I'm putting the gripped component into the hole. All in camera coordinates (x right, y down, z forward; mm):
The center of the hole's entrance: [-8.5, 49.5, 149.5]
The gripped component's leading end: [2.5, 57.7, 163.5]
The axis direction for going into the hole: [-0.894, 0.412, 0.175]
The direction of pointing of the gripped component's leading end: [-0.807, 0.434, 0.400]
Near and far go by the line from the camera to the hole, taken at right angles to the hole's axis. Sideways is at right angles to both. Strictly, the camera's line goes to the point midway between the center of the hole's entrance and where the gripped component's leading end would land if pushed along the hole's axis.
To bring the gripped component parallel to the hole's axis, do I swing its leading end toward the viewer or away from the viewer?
toward
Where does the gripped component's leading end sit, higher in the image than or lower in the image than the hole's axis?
lower
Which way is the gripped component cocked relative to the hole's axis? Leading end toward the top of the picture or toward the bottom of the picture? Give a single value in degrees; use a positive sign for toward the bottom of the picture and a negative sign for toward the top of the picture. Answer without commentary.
-1
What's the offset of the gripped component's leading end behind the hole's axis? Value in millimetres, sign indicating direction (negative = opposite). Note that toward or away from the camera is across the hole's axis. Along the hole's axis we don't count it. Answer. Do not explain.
+17.9
